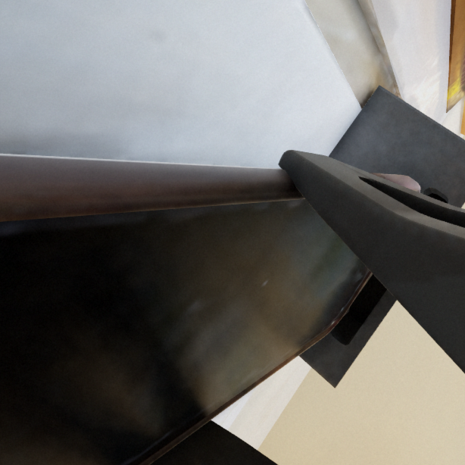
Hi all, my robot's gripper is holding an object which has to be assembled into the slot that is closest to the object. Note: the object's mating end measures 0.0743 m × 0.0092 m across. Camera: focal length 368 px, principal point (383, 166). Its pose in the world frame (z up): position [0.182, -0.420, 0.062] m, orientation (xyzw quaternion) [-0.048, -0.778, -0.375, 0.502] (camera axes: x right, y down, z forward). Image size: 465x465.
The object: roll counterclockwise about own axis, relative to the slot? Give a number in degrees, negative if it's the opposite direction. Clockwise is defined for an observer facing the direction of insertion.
0
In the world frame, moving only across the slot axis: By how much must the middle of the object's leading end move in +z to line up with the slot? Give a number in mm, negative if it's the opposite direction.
7.4
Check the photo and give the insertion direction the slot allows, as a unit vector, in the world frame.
[-0.74, 0.67, 0.00]
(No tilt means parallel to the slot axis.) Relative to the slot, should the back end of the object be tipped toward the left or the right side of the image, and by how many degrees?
Toward the right side, 13 degrees
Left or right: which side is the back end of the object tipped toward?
Left
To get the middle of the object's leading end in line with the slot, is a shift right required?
yes
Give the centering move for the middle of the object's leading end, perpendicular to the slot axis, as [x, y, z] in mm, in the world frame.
[0.7, 0.8, 7.4]
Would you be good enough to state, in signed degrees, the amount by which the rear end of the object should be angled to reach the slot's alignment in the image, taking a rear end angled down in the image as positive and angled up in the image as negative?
-6°
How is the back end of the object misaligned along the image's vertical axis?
Tilted down
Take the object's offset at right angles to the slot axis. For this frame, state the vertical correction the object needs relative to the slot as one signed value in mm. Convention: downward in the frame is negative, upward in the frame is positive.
-5.0 mm
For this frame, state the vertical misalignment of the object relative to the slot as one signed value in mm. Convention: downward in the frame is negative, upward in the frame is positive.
+5.0 mm
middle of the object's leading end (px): (372, 253)
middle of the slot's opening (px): (388, 264)
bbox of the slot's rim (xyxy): [332, 187, 444, 345]
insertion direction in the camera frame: [0.16, 0.15, 0.98]
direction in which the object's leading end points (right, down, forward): [0.38, 0.04, 0.92]
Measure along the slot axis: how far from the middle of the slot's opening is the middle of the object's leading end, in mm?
Can't tell exactly from nearly end-on: about 0 to 11 mm. A look from the side would settle it.
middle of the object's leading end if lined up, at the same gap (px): (385, 266)
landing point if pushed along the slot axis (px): (375, 252)
